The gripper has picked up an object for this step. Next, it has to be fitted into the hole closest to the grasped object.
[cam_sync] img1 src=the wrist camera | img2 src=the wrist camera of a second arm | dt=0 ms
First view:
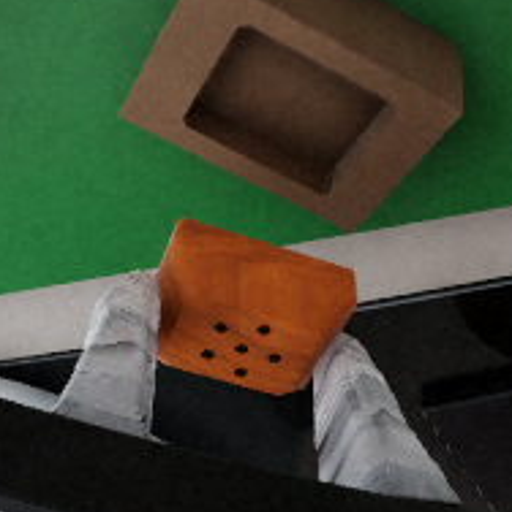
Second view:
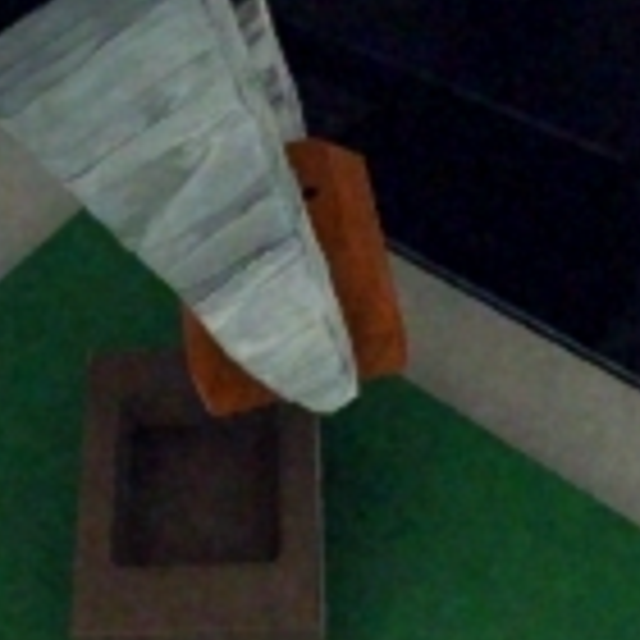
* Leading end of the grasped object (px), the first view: (245, 292)
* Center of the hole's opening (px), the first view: (287, 115)
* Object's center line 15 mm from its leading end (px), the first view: (242, 336)
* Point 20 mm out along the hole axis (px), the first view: (274, 165)
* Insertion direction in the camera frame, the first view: [0.15, -0.70, 0.70]
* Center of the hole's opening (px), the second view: (197, 475)
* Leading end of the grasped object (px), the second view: (295, 311)
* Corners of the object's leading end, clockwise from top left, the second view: (194, 253), (368, 208), (409, 375), (215, 423)
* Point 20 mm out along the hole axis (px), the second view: (178, 416)
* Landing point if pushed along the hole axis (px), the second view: (309, 440)
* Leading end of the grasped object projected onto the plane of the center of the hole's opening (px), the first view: (270, 190)
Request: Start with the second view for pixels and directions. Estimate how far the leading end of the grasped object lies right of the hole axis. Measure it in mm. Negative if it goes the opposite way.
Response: 26.2
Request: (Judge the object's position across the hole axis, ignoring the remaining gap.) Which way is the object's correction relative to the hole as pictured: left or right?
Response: Left
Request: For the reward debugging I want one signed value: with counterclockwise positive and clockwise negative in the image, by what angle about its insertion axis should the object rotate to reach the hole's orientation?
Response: -7.3°
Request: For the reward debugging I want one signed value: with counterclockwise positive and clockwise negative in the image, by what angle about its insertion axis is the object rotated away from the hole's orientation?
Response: 7.3°
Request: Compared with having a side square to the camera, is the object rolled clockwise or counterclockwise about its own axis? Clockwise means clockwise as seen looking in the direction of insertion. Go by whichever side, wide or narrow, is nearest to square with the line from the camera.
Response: Clockwise
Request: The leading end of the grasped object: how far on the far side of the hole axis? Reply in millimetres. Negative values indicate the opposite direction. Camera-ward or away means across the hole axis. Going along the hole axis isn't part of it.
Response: 4.0
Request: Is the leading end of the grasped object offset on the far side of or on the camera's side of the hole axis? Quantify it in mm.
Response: Far side, 4.0 mm
